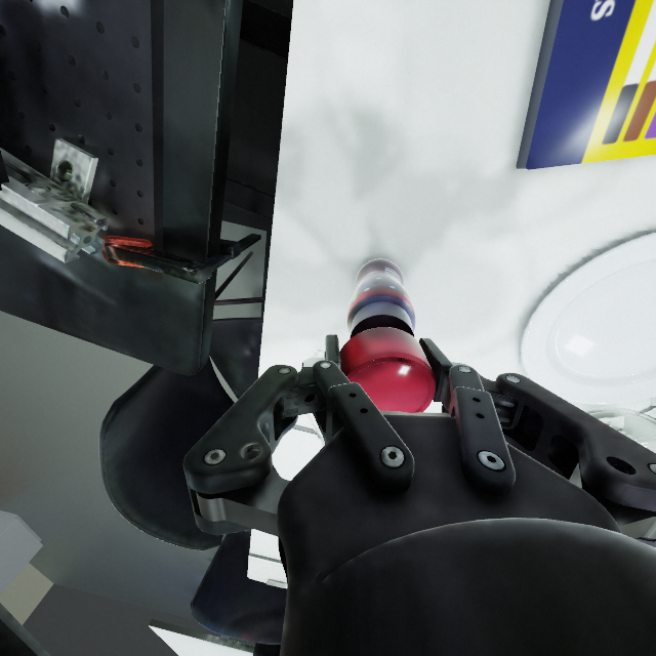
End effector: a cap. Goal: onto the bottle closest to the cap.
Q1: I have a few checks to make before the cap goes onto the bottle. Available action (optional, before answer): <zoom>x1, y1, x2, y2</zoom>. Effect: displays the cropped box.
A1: <zoom>310, 280, 470, 440</zoom>
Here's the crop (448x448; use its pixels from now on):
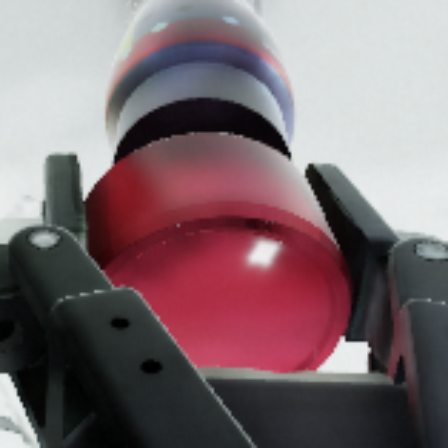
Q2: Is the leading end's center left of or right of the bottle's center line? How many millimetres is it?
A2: Left, 2.1 mm
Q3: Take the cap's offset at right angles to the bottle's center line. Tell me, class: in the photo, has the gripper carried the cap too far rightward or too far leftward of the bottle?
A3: It has carried it too far leftward.
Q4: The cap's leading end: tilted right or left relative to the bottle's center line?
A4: Left
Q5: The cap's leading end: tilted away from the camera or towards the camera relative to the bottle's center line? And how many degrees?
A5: Away, 1°
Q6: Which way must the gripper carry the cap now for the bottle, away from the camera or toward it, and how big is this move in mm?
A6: Toward the camera, 3.2 mm.
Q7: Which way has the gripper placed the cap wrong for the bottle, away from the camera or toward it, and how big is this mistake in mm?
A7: Away from the camera, 3.2 mm.
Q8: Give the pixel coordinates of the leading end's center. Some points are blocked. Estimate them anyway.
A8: [194, 233]
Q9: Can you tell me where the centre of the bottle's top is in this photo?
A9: [200, 177]
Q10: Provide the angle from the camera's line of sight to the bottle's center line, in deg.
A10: 34°
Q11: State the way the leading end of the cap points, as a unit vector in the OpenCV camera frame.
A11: [0.04, -0.50, 0.87]
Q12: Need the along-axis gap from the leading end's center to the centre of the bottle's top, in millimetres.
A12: 16.7 mm
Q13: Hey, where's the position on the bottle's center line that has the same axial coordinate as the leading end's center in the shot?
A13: [203, 221]
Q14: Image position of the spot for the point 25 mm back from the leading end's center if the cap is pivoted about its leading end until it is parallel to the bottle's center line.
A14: [198, 317]
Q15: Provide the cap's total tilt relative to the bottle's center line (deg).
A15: 6°
